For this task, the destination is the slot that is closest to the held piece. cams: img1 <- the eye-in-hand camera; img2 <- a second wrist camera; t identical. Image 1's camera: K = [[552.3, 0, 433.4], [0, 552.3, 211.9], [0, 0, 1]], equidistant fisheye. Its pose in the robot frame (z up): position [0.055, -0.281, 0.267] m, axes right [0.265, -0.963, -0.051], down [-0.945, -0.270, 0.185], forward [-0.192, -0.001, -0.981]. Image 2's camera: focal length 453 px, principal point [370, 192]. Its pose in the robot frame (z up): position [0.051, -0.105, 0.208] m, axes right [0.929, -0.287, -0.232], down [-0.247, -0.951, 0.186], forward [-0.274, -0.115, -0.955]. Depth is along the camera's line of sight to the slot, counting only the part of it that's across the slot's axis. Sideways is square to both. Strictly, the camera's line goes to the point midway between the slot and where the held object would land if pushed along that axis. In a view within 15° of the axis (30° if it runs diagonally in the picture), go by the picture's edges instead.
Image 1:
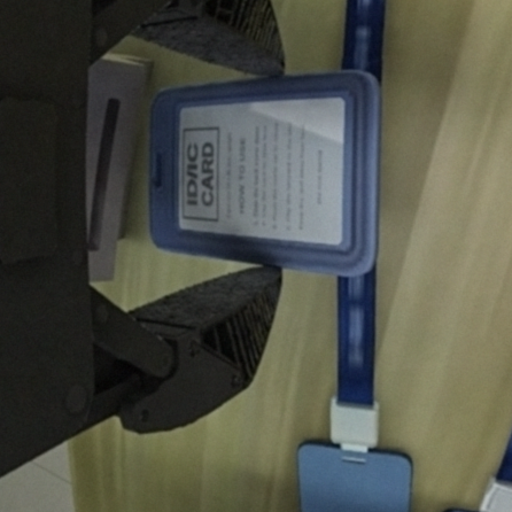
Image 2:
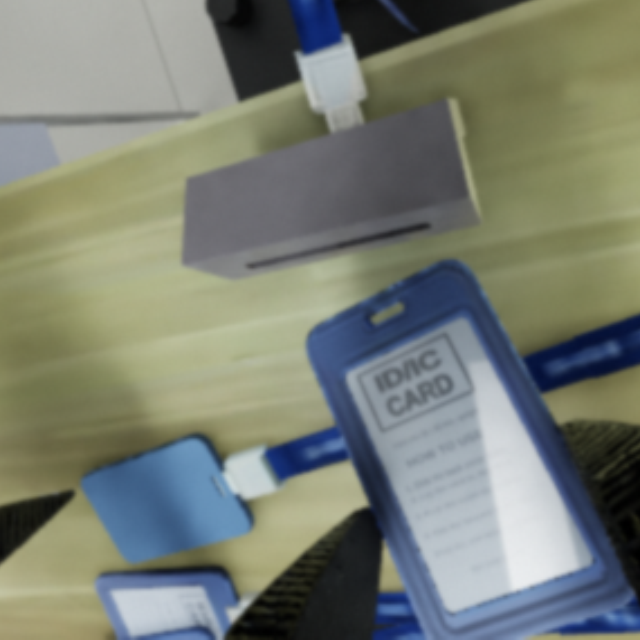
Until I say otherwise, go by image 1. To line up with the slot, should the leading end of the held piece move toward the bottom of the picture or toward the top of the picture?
Down
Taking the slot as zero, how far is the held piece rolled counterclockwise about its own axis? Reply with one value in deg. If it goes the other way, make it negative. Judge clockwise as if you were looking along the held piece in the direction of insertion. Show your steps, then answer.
Across its leading end, its midline runs from [152, 239] to [153, 99]
Matched to the slot, that would run from [151, 239] to [154, 99]
So it's rolled about 1° counterclockwise
So: 1
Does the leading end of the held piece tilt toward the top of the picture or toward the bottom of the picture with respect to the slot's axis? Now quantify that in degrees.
20° down
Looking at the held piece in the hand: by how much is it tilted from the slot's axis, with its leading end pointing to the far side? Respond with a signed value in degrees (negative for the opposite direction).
-4
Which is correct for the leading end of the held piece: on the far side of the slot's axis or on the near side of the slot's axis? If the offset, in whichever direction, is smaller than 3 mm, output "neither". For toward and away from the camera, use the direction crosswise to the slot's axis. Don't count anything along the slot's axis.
Far side
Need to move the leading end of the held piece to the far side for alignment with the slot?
No
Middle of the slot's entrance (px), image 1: [101, 177]
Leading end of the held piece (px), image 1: [151, 169]
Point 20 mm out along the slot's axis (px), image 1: [118, 190]
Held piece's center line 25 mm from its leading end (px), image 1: [190, 170]
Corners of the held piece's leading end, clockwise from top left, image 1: [149, 99], [157, 100], [156, 238], [148, 239]
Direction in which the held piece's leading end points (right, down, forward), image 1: [-0.94, -0.06, 0.35]
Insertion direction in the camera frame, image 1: [-0.79, -0.33, 0.52]
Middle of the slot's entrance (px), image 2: [333, 247]
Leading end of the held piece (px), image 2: [377, 293]
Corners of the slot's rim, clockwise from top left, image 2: [242, 265], [428, 222], [432, 227], [252, 268]
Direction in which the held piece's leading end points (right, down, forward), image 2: [-0.44, -0.86, 0.26]
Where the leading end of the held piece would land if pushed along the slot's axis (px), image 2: [372, 253]
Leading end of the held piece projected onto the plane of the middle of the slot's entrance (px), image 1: [137, 160]
